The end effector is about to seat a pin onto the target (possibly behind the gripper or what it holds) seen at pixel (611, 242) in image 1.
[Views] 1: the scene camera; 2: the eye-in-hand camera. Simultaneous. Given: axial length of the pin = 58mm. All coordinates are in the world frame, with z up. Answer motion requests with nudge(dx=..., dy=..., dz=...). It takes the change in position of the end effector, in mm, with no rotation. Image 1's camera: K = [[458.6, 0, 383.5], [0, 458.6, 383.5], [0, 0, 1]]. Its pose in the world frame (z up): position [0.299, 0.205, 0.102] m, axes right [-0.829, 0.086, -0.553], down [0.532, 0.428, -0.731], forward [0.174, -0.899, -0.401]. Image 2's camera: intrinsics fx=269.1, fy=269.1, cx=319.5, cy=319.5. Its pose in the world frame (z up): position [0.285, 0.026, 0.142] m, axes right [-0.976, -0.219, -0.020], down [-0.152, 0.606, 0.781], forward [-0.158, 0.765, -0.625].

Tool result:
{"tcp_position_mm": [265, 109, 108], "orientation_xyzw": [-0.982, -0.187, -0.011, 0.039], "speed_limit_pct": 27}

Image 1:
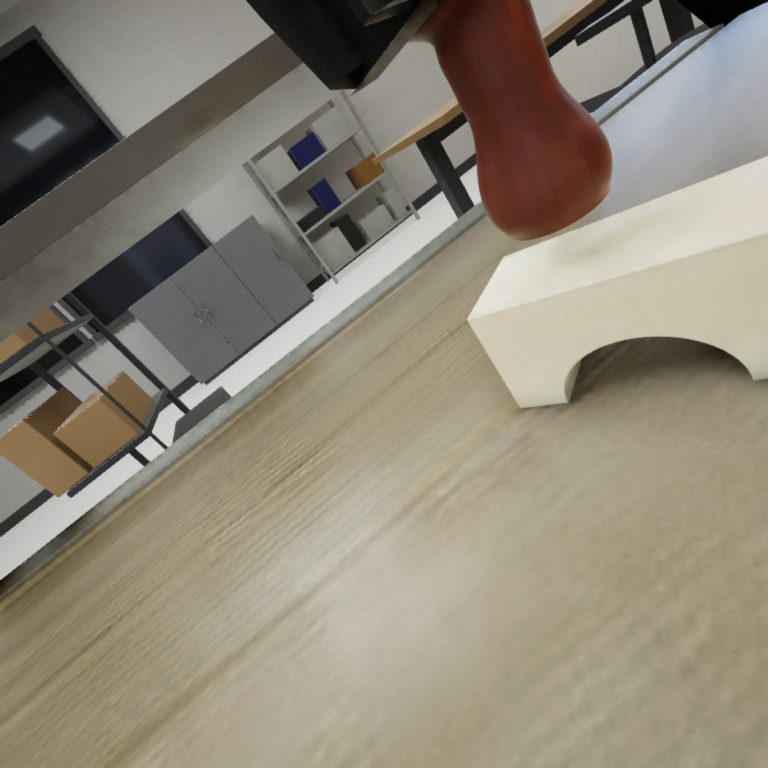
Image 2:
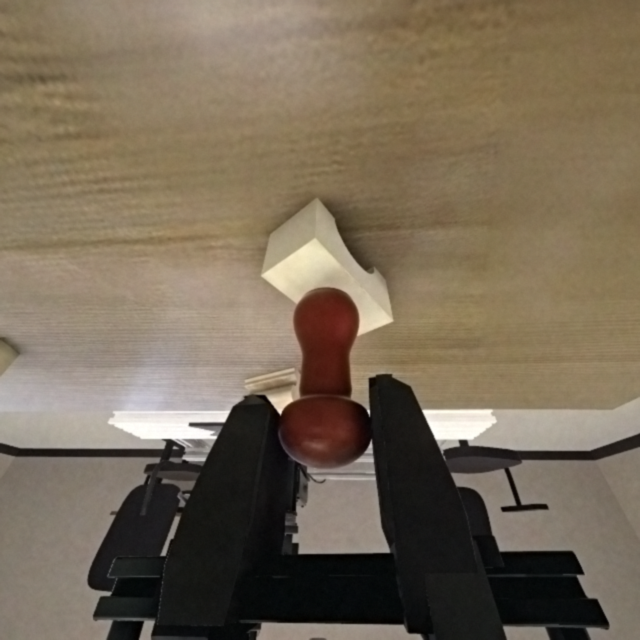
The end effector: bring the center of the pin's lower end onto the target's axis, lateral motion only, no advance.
nudge(dx=-5, dy=7, dz=0)

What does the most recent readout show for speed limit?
27%

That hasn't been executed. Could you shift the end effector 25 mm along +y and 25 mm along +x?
nudge(dx=25, dy=25, dz=0)
